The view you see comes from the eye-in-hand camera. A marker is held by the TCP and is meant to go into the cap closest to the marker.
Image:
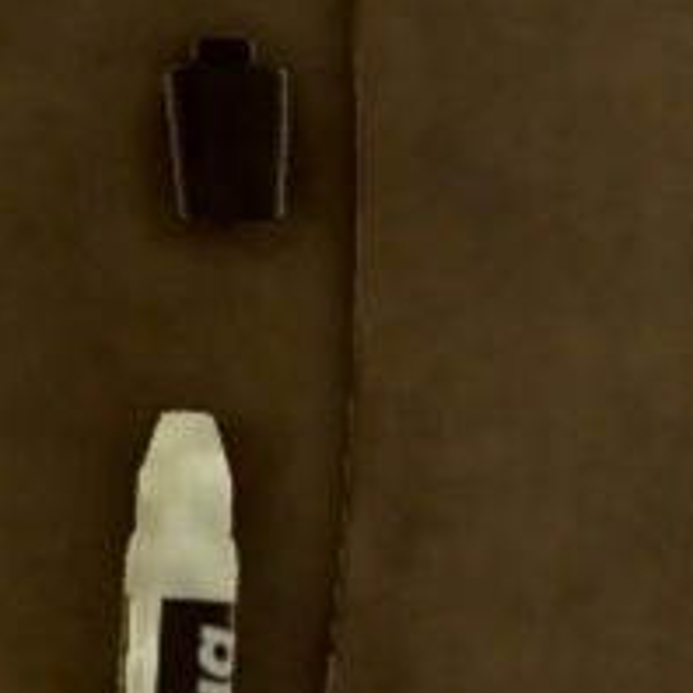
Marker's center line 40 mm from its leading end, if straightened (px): [184, 651]
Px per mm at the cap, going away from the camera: 0.2
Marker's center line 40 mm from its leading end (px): [175, 671]
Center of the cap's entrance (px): [231, 215]
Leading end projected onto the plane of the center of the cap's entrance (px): [184, 214]
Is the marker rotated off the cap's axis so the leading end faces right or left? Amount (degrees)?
Right, 1 deg
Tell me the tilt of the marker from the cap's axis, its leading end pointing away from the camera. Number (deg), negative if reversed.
21
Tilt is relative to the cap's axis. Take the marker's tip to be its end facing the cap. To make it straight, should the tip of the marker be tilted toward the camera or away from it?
The tip should be tilted 21° toward the camera.
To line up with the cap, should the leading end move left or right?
Right
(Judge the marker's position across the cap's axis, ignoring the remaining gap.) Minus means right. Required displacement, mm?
-7 mm
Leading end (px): [187, 417]
